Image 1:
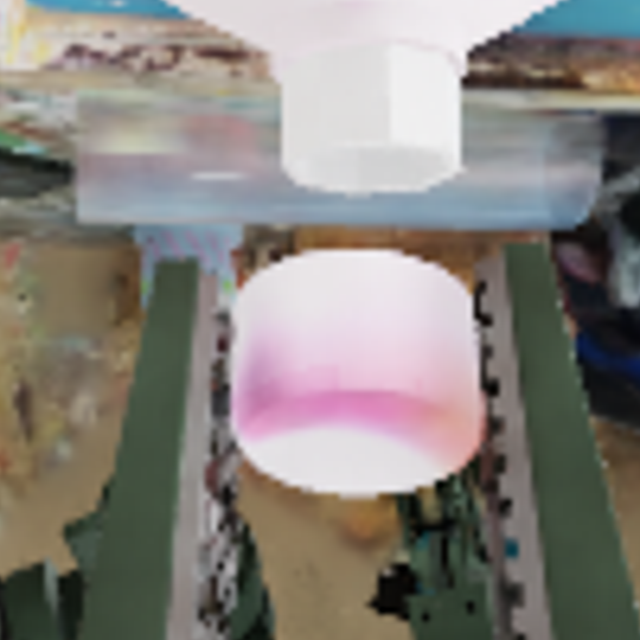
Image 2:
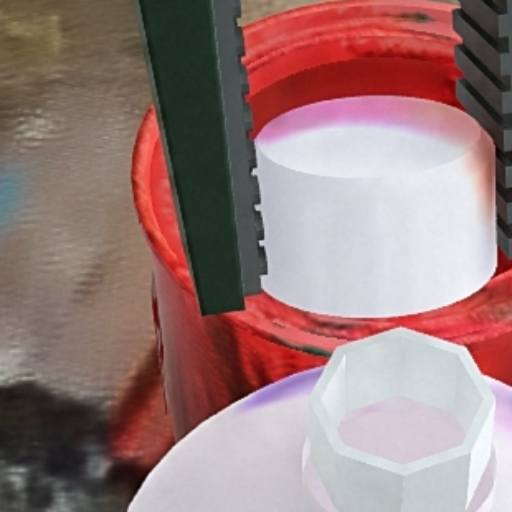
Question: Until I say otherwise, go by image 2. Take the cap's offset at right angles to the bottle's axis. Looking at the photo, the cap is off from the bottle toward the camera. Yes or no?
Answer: No
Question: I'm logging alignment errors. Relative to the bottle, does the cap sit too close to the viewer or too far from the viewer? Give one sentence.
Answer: It sits too far from the viewer.
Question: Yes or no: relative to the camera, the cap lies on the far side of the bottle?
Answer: Yes
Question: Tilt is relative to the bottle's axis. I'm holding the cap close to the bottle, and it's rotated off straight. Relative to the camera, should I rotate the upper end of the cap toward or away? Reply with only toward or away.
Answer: toward
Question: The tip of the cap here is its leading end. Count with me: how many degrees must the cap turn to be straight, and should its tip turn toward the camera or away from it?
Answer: 21 degrees, away from the camera.
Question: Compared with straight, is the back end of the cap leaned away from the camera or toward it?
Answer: Away from the camera
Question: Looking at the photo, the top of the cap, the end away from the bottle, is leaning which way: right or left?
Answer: left
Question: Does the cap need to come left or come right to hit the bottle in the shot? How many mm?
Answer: Right, 3.5 mm
